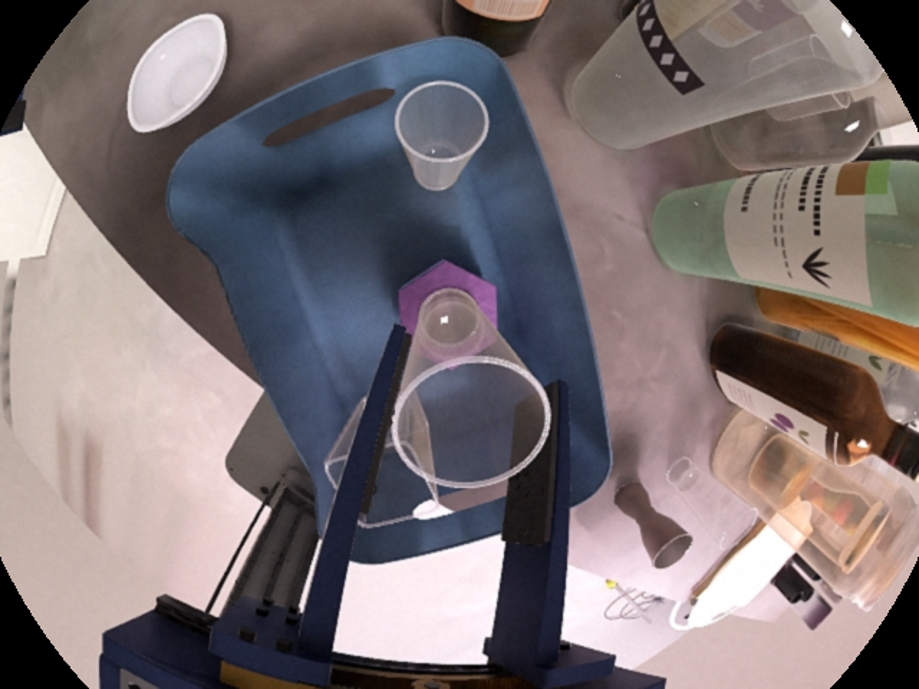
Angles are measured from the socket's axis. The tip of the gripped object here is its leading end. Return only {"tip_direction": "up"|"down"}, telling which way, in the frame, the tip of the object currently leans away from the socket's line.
{"tip_direction": "up"}

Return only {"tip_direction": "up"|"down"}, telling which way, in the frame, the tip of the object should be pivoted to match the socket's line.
{"tip_direction": "down"}
